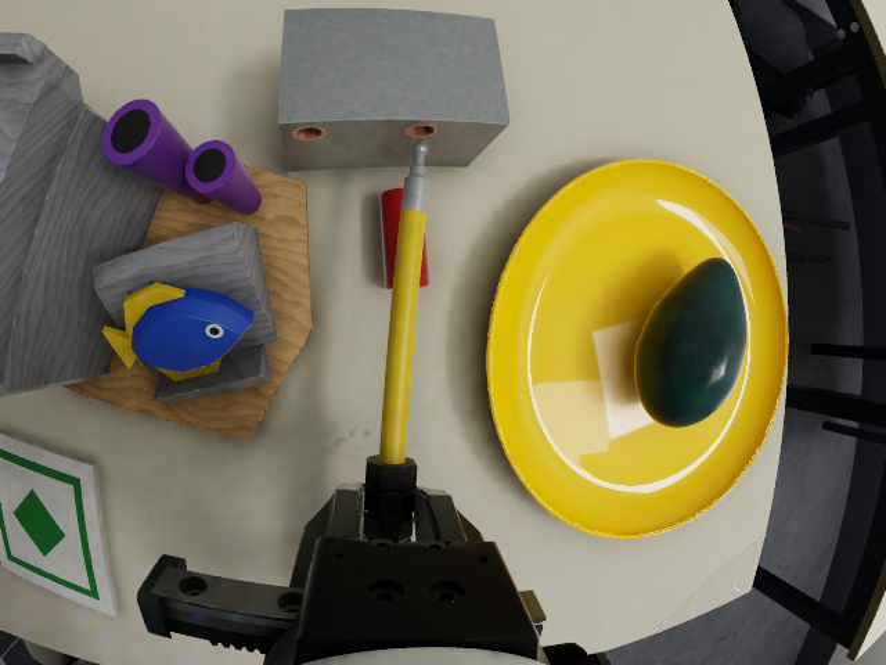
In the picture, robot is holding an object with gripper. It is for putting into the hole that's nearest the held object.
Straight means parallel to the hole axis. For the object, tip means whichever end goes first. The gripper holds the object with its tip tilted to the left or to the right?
The tip is tilted to the right.

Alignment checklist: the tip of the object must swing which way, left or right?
left

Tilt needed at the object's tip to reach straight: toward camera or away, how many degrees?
Toward, 4°

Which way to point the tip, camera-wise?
Toward the camera.
